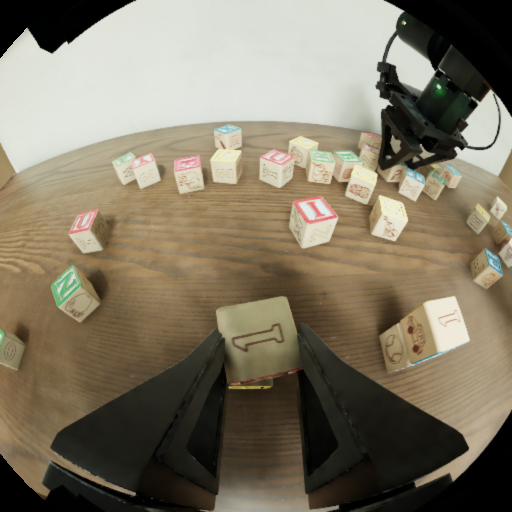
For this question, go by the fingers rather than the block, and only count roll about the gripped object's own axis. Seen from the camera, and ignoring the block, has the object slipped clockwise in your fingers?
No
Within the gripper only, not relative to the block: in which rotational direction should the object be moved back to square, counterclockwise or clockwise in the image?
Clockwise
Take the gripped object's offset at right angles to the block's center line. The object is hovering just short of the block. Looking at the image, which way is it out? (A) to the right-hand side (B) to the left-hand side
A
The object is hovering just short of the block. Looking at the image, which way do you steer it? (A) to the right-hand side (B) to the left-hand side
B
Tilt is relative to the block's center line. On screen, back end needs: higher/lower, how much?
Higher, 2.1°
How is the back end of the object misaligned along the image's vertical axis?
Tilted down
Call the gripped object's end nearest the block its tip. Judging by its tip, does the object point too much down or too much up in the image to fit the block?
up
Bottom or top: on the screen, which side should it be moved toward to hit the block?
bottom
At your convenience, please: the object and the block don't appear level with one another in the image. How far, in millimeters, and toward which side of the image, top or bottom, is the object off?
Toward the top, 2.5 mm
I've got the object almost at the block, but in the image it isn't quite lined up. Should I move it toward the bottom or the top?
bottom
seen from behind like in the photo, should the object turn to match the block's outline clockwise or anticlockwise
clockwise
